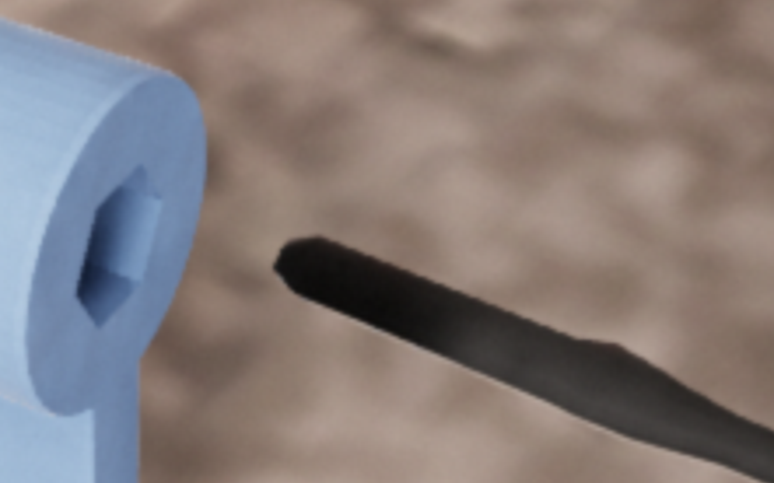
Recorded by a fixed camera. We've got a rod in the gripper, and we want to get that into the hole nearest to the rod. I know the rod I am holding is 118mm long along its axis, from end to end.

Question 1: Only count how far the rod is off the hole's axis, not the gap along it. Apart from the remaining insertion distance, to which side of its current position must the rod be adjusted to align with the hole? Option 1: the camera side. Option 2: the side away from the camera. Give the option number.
2
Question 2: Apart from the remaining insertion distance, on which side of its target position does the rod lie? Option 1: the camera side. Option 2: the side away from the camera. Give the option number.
1
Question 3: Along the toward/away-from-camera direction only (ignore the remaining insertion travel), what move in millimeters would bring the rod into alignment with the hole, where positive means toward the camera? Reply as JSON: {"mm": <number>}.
{"mm": -2.5}
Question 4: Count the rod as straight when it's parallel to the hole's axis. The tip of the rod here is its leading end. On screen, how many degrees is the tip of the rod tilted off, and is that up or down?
3°, up
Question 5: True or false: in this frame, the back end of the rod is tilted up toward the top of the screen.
False
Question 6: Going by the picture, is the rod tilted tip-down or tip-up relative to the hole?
tip-up
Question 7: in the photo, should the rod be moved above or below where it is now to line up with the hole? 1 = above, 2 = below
2
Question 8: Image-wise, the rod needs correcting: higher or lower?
Lower
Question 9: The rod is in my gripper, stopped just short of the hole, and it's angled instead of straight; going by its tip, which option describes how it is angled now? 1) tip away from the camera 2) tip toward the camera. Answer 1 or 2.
2
